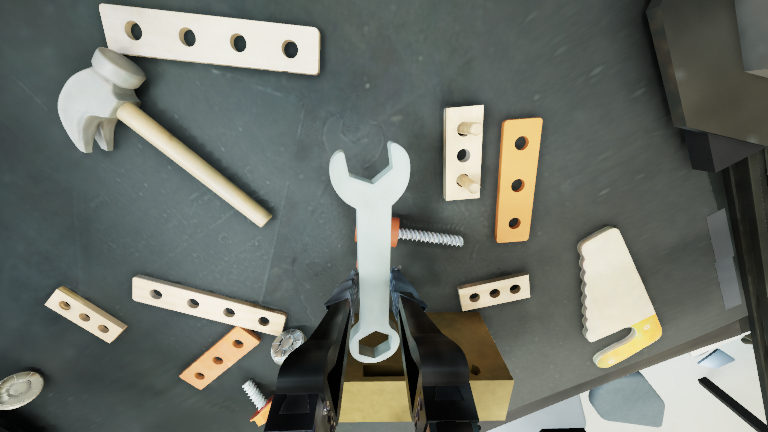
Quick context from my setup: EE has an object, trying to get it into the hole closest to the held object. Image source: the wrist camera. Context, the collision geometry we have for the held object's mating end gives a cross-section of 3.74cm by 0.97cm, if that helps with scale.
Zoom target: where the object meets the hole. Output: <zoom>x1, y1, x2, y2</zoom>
<zoom>240, 150, 480, 390</zoom>
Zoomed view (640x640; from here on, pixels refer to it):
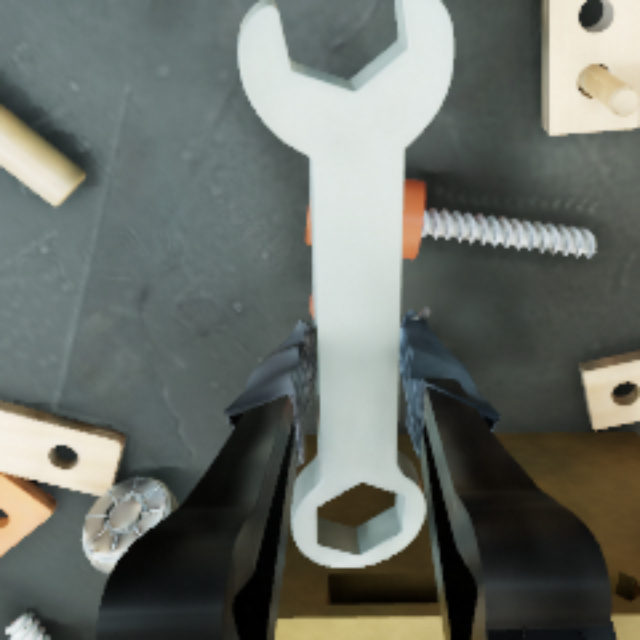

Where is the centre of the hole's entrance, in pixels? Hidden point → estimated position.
(388, 588)

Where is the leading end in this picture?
(358, 552)

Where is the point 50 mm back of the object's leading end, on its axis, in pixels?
(356, 419)

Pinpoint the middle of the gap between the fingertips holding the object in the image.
(357, 324)

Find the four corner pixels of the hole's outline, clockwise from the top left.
(328, 574), (448, 573), (451, 603), (326, 604)

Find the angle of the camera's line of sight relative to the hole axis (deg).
39.2 deg

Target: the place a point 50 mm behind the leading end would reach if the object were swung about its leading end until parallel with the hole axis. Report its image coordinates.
(355, 412)

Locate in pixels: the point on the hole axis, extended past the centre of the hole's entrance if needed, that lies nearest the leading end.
(388, 537)

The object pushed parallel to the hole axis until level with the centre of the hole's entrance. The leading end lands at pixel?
(359, 604)

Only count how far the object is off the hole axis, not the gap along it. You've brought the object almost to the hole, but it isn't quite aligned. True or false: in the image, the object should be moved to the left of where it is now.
False

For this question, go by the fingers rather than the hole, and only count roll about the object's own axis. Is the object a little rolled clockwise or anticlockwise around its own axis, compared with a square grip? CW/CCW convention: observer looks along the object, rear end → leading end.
anticlockwise

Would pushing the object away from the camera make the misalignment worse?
No

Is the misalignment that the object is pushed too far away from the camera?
No

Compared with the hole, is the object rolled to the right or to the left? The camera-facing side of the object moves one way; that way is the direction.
right

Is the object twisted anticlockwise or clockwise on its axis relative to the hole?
anticlockwise

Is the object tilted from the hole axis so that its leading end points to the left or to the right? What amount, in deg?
left, 0.3 deg

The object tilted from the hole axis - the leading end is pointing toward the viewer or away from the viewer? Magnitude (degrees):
away, 3.1 deg

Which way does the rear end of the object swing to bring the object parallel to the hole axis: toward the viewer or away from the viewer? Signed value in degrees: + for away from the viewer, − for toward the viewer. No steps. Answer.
+3.1

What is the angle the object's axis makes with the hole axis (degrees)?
3.1 deg
